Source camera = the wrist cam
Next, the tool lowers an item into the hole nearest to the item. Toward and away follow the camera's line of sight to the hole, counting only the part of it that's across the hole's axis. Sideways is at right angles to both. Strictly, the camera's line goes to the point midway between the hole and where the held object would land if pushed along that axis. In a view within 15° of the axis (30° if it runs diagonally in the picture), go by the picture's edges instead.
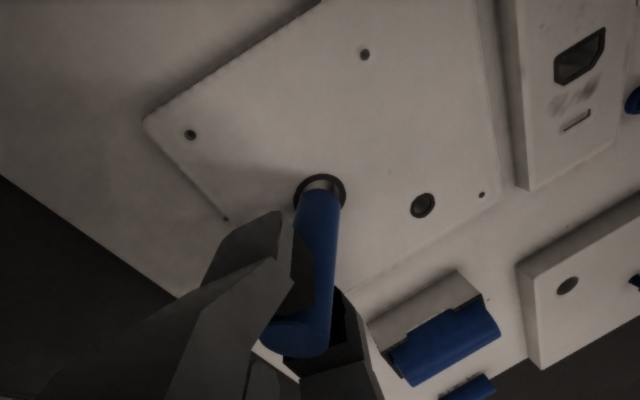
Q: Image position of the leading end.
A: (319, 205)
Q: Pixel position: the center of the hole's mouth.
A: (320, 199)
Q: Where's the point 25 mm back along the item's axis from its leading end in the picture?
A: (309, 254)
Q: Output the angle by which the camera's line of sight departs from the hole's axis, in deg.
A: 30
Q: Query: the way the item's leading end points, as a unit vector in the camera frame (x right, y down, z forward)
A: [0.12, -0.58, 0.81]
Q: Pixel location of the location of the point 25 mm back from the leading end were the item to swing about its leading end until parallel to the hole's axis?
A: (339, 244)
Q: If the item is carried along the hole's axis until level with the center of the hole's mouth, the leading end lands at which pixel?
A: (316, 199)
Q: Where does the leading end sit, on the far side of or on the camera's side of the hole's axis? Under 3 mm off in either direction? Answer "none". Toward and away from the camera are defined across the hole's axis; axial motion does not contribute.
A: none
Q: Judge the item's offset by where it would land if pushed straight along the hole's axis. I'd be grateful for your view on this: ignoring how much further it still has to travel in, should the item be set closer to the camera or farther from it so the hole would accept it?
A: farther
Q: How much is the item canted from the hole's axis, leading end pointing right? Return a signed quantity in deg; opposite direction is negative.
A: 22
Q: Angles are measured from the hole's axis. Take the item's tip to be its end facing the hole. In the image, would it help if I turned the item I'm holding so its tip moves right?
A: No
